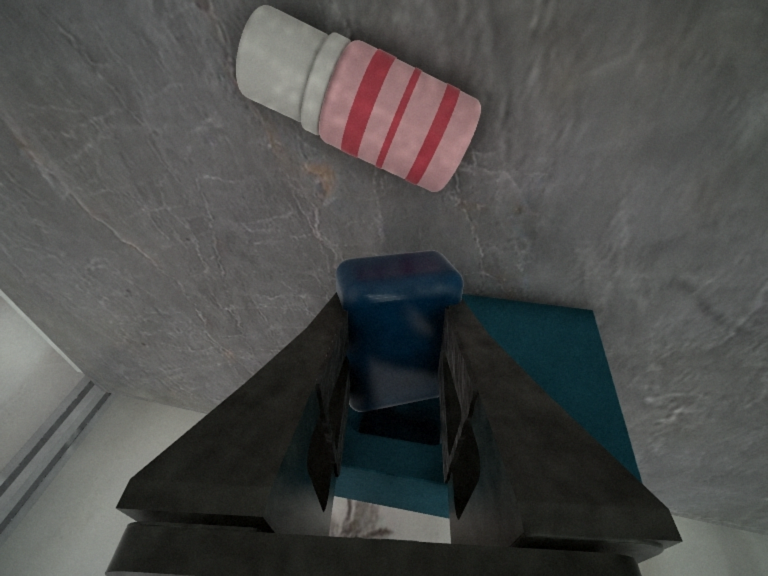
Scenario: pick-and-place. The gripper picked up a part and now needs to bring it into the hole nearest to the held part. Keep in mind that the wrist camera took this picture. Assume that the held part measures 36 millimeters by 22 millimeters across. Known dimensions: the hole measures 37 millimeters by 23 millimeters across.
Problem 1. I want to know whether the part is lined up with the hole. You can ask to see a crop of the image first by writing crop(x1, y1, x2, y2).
crop(240, 210, 550, 520)
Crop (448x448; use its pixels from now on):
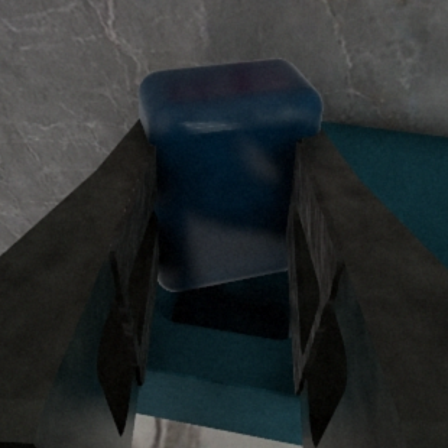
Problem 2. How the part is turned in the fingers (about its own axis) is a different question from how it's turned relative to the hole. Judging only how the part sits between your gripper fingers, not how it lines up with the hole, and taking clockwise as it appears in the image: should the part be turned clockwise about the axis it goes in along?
Yes
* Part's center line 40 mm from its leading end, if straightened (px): (227, 150)
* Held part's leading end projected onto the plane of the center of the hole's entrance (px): (221, 289)
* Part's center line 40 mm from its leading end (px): (228, 119)
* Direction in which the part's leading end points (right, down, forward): [-0.01, 0.86, 0.51]
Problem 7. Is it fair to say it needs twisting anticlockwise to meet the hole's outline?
No
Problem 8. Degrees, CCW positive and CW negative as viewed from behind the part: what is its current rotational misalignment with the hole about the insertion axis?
25°
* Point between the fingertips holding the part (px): (228, 135)
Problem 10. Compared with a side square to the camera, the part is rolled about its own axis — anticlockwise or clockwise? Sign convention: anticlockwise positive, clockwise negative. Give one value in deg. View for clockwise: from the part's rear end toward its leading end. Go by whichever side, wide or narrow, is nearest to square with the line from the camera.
18
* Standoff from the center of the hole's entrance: 17.3 mm
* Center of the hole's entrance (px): (231, 289)
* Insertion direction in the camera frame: [0.00, 0.71, 0.71]
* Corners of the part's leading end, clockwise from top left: (150, 241), (271, 219), (299, 272), (164, 299)
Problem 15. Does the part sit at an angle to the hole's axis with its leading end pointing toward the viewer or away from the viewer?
Toward
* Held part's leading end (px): (222, 256)
